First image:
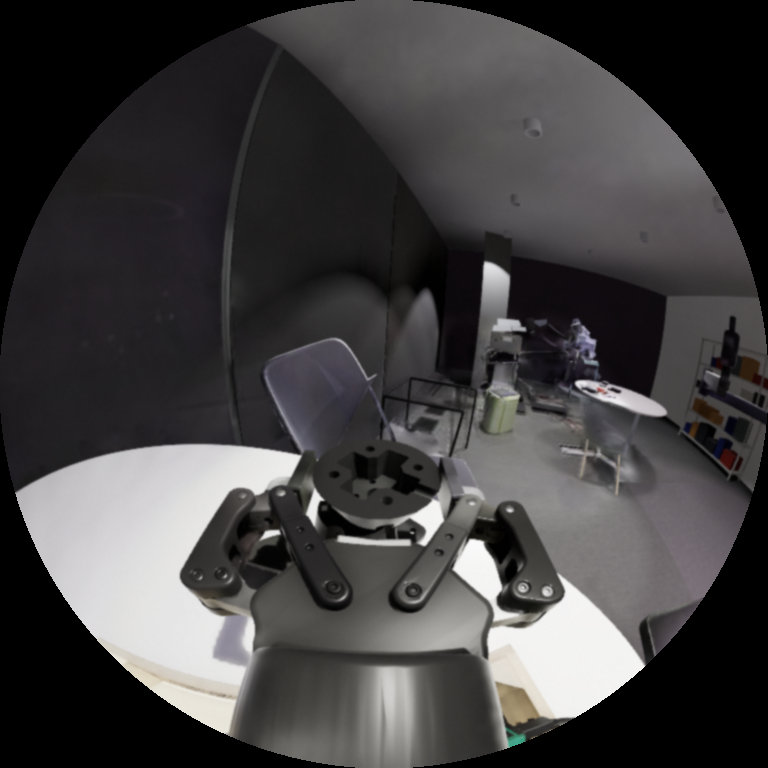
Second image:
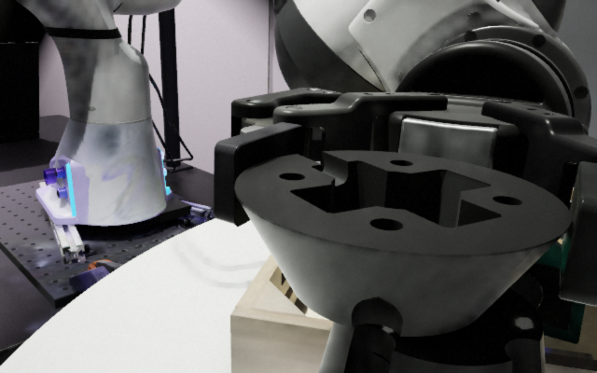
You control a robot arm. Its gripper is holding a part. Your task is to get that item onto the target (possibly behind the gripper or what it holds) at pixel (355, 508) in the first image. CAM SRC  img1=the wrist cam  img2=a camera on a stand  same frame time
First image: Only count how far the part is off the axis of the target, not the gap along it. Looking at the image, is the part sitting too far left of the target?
No
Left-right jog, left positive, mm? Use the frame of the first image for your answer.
12.9 mm
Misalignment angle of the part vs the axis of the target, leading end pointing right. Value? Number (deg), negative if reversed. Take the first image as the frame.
1
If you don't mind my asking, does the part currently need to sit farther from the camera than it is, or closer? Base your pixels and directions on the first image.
closer
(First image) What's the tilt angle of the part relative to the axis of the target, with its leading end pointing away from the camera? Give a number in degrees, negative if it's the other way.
1
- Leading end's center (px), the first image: (375, 501)
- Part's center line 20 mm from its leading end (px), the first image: (377, 477)
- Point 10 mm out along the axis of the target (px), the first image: (355, 496)
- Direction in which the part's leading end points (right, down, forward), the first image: [-0.05, 0.95, 0.32]
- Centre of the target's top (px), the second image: (438, 305)
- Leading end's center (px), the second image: (385, 283)
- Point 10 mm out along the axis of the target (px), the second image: (442, 268)
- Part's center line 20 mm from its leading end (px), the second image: (393, 206)
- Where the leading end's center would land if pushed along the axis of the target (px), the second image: (384, 298)
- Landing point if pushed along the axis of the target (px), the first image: (375, 506)
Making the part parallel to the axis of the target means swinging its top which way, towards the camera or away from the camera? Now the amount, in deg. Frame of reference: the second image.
Towards, 1°
